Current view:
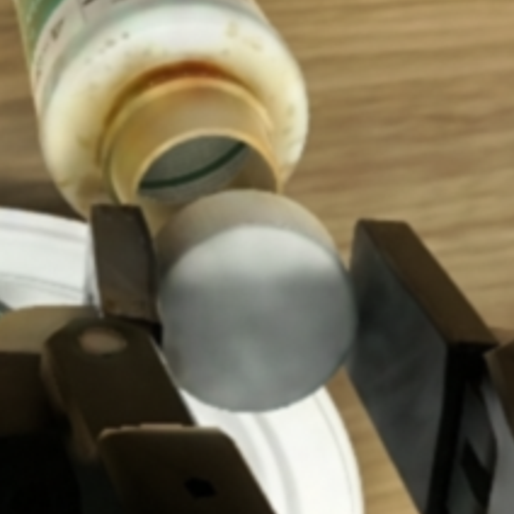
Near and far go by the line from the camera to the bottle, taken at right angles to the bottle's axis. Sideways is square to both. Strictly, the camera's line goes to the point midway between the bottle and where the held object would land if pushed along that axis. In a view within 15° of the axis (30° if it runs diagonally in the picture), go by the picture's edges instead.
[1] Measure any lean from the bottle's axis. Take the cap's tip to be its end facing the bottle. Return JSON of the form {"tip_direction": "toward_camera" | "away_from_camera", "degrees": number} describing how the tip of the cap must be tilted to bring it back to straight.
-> {"tip_direction": "toward_camera", "degrees": 10}
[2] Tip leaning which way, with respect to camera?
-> Away from the camera.
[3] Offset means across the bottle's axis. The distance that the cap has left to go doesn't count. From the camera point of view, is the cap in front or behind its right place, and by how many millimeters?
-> Behind, 9.5 mm
